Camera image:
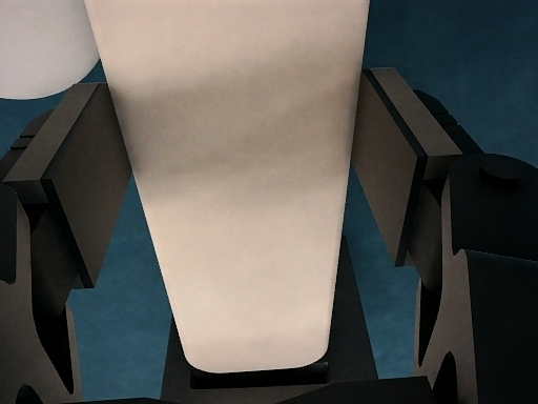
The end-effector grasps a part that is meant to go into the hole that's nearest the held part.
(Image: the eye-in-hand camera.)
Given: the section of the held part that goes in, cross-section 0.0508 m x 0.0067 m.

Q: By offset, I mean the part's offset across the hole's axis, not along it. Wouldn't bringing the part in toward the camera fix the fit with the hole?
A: Yes

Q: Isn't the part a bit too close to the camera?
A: No

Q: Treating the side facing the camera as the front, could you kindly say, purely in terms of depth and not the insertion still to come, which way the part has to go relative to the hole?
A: Toward the front

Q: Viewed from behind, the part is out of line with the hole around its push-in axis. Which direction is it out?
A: Counterclockwise

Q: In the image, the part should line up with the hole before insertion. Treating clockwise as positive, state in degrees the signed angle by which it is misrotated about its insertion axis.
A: -2°
